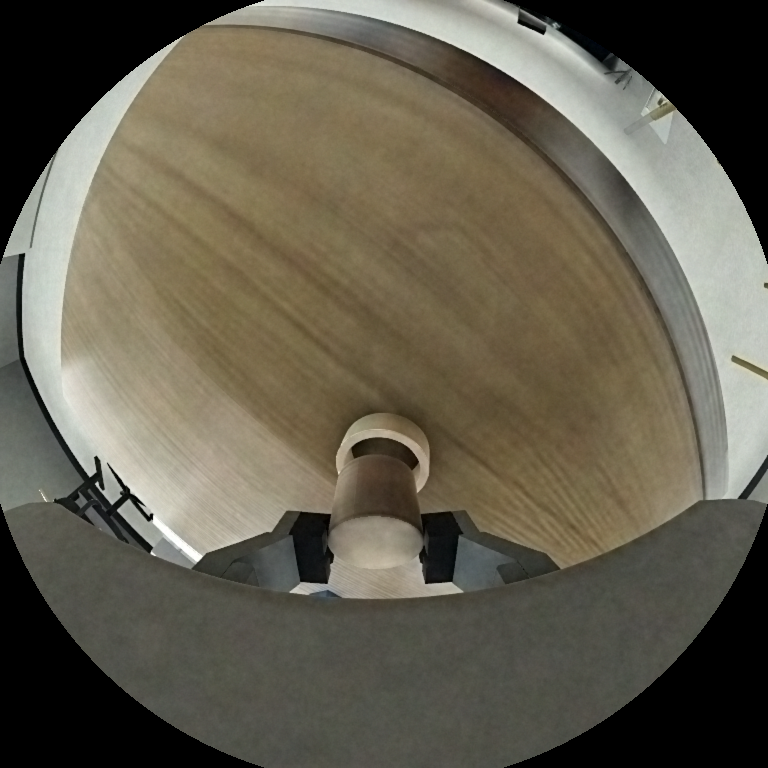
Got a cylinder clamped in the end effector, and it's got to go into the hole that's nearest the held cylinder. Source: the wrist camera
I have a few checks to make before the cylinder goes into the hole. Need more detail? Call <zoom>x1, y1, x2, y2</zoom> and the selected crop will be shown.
<zoom>300, 390, 500, 590</zoom>
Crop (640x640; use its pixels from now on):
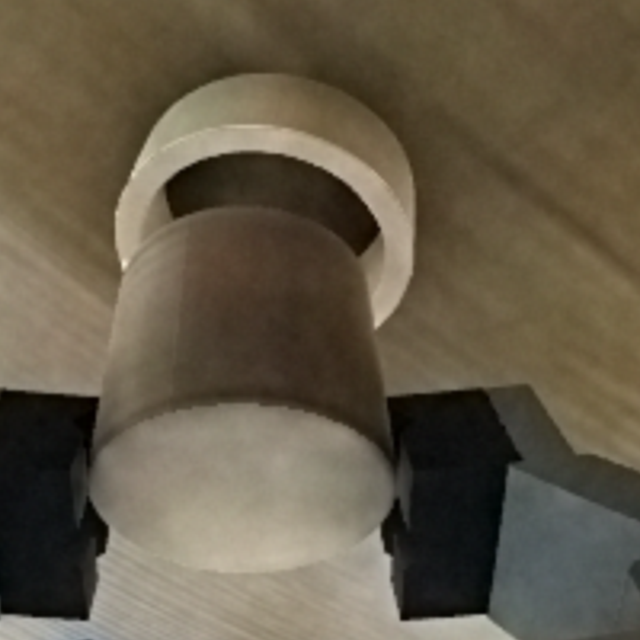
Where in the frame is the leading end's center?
[244, 300]
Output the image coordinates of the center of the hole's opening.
[261, 256]
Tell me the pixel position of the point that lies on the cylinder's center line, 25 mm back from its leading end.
[242, 469]
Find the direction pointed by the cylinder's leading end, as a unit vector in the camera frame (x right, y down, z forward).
[-0.01, -0.37, 0.93]
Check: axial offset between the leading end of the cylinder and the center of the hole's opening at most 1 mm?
no
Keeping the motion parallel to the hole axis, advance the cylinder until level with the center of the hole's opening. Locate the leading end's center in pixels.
[260, 230]
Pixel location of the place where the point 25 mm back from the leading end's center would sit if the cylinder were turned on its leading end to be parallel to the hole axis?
[205, 465]
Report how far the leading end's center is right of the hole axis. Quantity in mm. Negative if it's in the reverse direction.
-0.9
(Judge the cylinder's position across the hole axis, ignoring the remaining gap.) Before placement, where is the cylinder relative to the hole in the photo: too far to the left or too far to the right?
It's too far to the left.
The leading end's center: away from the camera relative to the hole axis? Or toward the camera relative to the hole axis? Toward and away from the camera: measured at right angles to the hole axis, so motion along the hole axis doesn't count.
toward
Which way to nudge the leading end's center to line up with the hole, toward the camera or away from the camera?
away
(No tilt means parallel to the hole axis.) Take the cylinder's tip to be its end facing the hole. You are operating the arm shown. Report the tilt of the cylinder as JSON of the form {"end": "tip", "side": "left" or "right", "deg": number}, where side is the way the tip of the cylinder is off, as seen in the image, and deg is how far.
{"end": "tip", "side": "left", "deg": 8.1}
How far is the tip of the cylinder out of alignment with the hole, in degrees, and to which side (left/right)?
8.1 degrees, left
